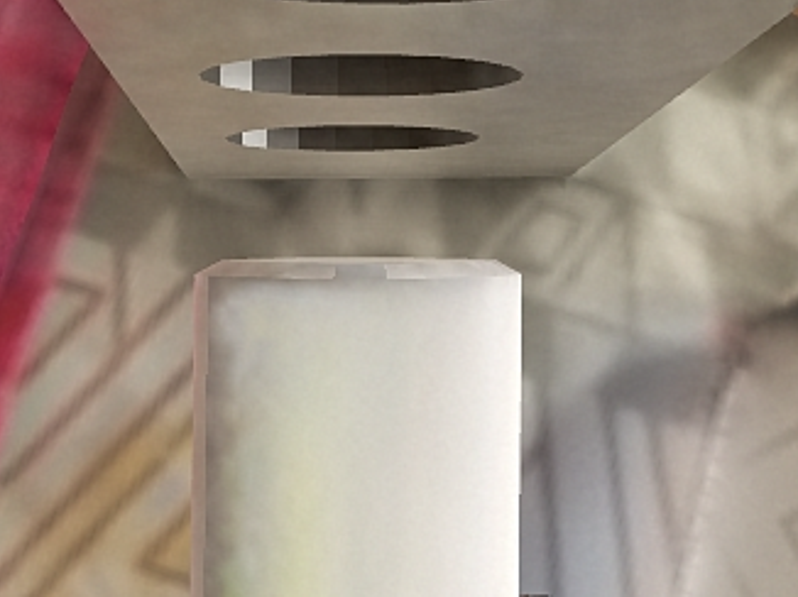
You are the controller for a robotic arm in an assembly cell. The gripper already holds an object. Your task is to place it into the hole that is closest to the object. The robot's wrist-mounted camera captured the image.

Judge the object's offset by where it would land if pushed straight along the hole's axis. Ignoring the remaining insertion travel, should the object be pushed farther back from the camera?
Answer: Yes.

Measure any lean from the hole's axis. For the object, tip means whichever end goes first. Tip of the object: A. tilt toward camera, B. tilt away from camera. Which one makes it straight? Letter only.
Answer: B

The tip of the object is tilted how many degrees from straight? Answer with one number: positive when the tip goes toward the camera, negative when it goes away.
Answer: +10°

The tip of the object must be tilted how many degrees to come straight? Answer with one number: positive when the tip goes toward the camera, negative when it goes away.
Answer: -10°
